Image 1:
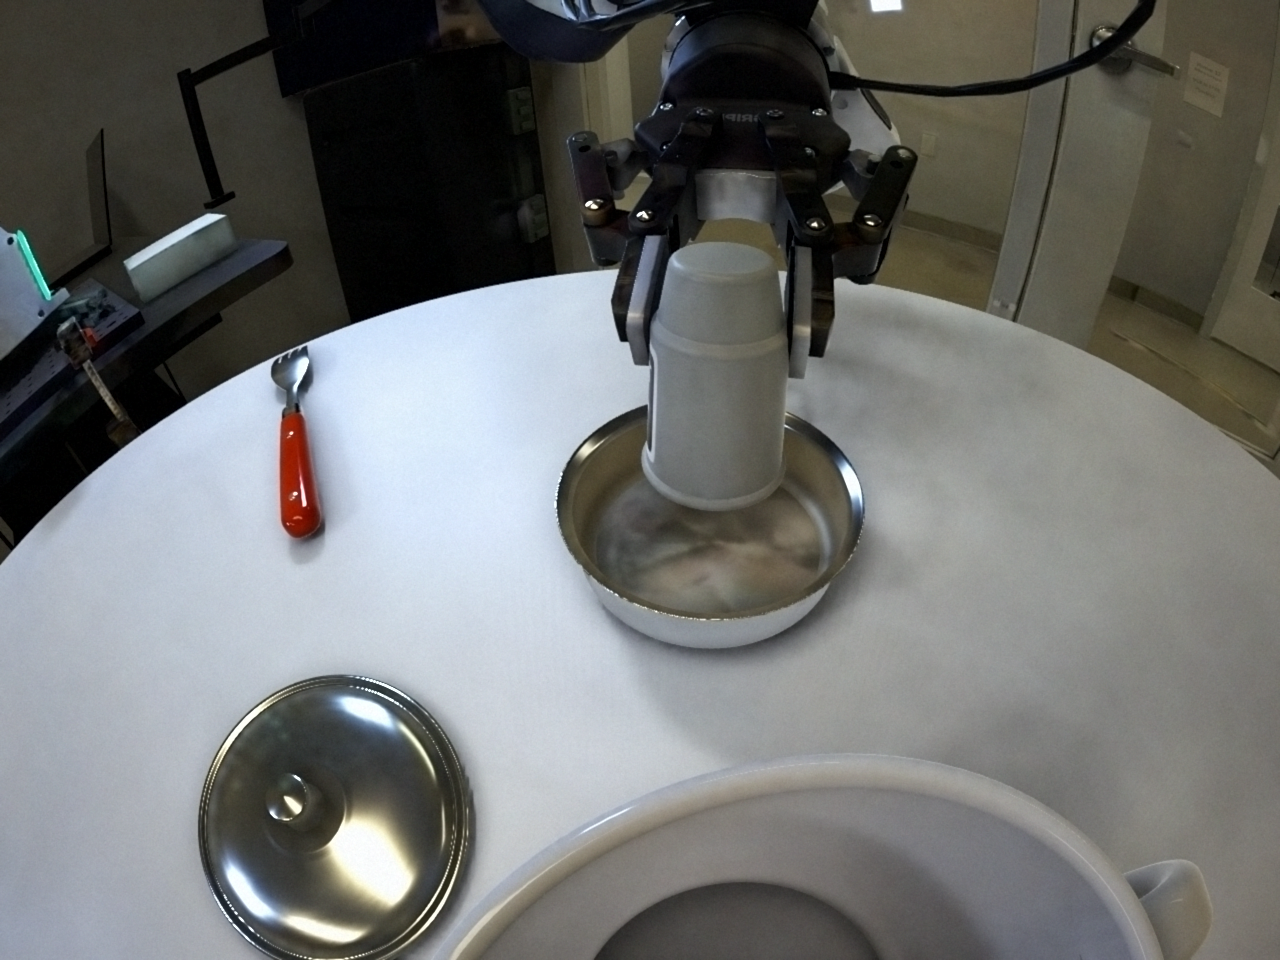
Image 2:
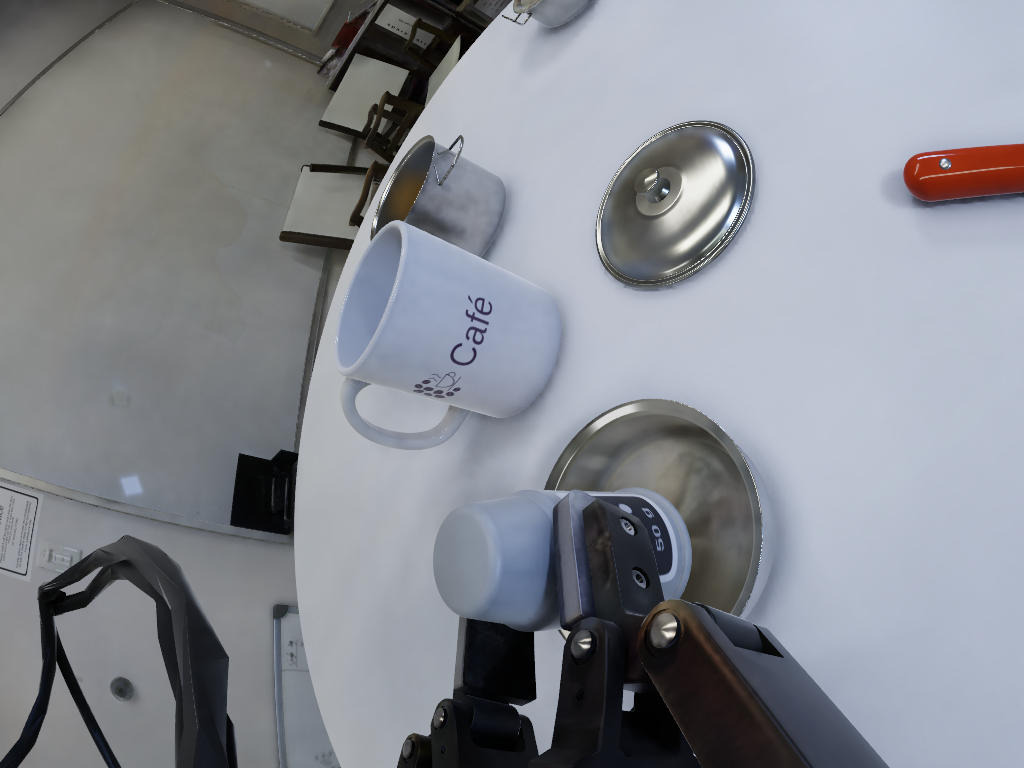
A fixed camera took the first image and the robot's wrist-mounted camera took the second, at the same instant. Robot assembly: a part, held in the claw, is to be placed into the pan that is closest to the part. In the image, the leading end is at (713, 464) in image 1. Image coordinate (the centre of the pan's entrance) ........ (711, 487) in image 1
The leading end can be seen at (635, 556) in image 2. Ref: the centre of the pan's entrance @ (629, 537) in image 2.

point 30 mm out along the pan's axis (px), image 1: (713, 411)
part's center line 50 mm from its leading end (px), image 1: (721, 324)
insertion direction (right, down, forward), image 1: [0.06, 0.72, 0.69]
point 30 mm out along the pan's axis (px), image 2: (570, 534)
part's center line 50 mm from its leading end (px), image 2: (521, 560)
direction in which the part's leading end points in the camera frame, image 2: [0.77, 0.22, 0.60]
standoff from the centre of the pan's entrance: 2.8 mm
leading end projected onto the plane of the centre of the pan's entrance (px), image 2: (639, 556)
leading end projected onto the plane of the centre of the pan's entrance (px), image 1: (713, 470)
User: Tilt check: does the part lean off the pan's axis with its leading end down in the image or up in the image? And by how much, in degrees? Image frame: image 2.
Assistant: up, 2 degrees
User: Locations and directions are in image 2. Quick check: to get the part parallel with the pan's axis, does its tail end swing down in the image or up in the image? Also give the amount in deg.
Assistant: up, 2 degrees
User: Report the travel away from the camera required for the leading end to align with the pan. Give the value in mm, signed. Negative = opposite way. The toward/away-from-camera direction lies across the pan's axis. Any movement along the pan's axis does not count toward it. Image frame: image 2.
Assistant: +4.7
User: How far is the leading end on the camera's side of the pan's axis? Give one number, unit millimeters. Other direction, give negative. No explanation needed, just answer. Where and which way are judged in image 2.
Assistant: +4.7
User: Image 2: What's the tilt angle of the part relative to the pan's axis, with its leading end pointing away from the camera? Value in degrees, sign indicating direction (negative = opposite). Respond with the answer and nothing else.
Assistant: 0
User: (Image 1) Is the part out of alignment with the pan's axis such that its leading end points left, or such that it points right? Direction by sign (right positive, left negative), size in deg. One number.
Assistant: -1
